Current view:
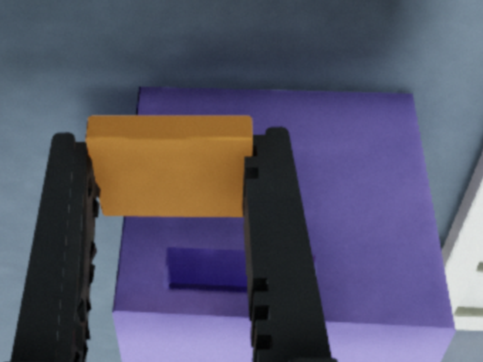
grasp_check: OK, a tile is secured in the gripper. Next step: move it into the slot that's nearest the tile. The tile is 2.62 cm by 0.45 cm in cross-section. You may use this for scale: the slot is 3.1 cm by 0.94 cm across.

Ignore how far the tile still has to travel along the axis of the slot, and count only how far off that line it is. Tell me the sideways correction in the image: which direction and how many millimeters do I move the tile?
Right, 12.3 mm

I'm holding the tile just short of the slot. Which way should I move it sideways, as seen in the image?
Right.

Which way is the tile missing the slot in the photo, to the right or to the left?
It's missing it to the left.

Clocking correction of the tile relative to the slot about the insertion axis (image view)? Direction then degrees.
CW 2 deg

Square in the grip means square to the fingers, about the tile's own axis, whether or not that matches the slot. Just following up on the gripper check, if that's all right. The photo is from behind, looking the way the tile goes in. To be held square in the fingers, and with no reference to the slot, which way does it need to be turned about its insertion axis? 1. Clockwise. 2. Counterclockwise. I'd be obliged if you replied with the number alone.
2

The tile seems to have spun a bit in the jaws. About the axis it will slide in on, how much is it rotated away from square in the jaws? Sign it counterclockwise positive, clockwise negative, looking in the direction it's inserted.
-2°

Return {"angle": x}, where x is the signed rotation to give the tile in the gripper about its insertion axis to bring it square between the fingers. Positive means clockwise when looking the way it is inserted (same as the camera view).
{"angle": -2}

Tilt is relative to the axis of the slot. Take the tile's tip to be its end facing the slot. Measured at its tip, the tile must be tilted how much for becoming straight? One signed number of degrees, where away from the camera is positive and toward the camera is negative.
-4°

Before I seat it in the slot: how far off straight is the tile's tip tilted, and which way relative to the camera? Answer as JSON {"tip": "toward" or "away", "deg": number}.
{"tip": "away", "deg": 4}

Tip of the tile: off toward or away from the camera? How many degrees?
Away, 4°

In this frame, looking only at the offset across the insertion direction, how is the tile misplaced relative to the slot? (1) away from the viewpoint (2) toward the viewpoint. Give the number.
2

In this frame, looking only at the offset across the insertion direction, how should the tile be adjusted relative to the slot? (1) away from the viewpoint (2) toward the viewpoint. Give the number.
1
